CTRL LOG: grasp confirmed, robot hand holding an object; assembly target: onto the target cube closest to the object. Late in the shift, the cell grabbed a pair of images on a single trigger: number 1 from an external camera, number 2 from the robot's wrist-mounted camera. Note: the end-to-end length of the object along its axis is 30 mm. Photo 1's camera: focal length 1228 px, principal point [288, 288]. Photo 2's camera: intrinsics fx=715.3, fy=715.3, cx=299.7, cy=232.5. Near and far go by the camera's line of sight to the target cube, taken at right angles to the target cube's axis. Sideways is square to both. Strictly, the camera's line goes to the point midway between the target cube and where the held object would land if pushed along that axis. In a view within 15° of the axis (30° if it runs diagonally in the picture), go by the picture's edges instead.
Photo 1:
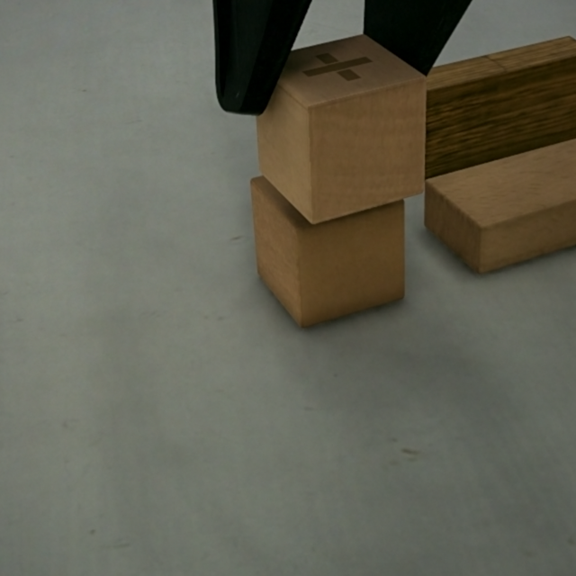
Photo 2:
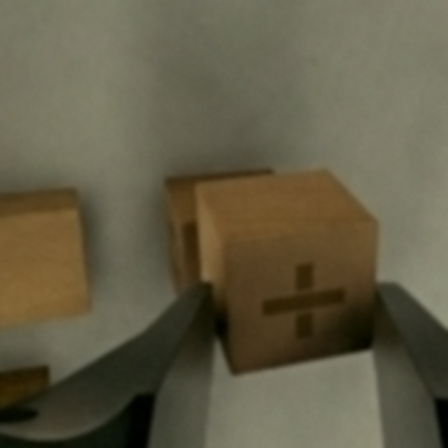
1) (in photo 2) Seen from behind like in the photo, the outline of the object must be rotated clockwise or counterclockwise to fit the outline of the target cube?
clockwise

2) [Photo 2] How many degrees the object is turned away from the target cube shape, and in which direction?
2° counterclockwise

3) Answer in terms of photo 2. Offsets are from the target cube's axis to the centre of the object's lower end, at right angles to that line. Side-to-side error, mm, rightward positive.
8 mm

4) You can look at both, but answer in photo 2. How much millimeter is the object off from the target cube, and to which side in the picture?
8 mm to the right

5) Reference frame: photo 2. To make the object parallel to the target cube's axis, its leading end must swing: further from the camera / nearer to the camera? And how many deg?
1° nearer

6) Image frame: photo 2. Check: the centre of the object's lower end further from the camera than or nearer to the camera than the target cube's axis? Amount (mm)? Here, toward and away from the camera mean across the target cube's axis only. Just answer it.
12 mm nearer

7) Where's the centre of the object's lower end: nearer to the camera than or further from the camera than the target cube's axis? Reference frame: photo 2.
Nearer

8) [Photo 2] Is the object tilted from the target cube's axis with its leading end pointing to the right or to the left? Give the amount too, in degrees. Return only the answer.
0°
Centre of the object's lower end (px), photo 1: [340, 183]
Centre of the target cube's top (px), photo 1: [325, 188]
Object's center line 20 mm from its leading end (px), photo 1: [338, 107]
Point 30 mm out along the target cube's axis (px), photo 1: [321, 78]
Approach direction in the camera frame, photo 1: [0.05, 0.83, 0.55]
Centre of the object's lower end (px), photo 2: [264, 235]
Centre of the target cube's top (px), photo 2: [245, 272]
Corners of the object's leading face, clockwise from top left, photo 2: [194, 181], [328, 166], [326, 282], [203, 301]
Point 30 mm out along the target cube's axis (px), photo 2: [280, 339]
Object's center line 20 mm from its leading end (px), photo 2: [289, 276]
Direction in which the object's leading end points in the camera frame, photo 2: [-0.30, -0.42, 0.86]
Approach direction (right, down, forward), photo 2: [-0.30, -0.42, 0.85]
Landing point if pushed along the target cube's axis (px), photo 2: [255, 219]
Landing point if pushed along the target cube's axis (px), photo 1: [341, 214]

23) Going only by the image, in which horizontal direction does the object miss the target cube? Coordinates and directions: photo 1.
Rightward

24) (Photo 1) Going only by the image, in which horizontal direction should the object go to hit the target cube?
Leftward
